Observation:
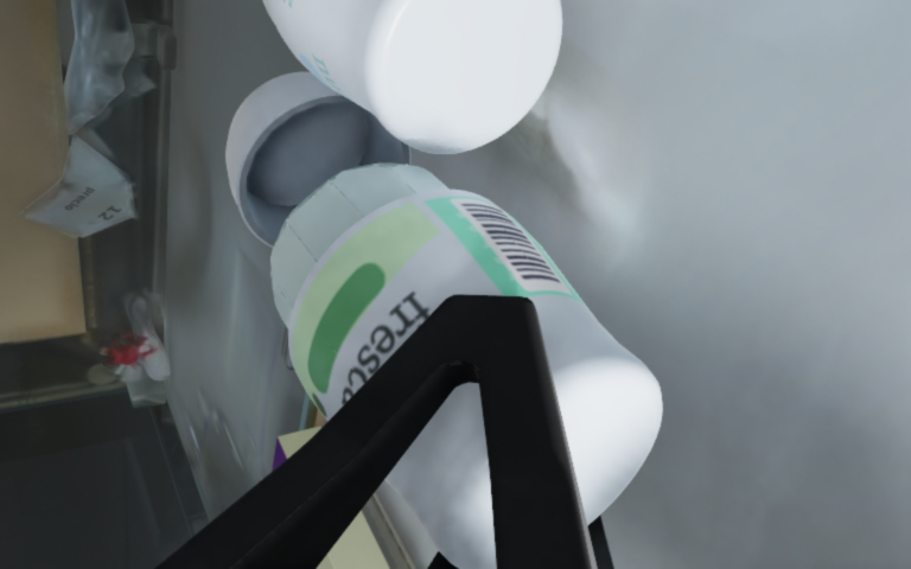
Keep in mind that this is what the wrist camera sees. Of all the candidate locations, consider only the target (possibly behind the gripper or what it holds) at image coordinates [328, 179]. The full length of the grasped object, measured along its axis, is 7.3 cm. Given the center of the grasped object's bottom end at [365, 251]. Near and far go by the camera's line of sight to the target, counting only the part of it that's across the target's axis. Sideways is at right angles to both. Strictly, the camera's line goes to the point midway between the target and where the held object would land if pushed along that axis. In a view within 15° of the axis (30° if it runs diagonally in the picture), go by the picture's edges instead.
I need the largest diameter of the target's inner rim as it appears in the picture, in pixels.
166 px
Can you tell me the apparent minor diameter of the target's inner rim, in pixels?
133 px
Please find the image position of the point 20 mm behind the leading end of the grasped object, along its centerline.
[408, 301]
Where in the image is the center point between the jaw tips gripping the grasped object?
[523, 377]
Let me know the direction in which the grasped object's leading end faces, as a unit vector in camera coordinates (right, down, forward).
[-0.53, -0.55, 0.65]
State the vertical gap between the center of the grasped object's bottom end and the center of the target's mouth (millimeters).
52.5 mm
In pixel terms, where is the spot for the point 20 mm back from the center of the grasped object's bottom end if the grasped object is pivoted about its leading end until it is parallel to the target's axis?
[404, 305]
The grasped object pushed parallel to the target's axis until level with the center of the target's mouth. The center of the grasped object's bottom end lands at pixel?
[286, 142]
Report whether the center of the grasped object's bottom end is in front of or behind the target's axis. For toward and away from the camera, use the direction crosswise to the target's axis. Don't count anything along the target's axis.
in front
